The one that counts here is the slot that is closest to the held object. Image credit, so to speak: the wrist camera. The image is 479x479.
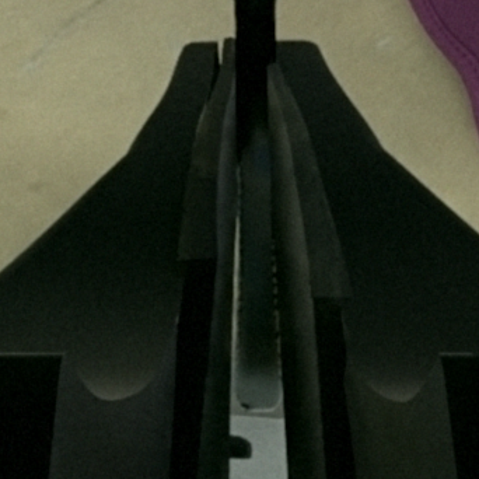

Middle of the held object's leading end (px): (258, 408)
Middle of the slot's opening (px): (222, 445)
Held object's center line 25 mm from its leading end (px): (258, 365)
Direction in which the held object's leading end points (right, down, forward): [0.03, 0.56, 0.83]
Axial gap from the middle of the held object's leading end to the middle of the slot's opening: 13.8 mm
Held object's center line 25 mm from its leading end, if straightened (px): (301, 365)
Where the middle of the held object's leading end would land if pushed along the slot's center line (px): (237, 430)
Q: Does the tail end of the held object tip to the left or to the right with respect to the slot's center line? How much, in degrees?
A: 17.3° left
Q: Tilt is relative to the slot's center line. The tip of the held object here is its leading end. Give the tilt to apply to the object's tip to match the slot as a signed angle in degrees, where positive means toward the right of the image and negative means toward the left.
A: -17.3°
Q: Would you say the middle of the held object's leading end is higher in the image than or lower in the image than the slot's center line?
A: Higher
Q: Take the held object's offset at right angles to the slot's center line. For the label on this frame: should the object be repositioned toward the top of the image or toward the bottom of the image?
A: Bottom
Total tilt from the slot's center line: 17.3°
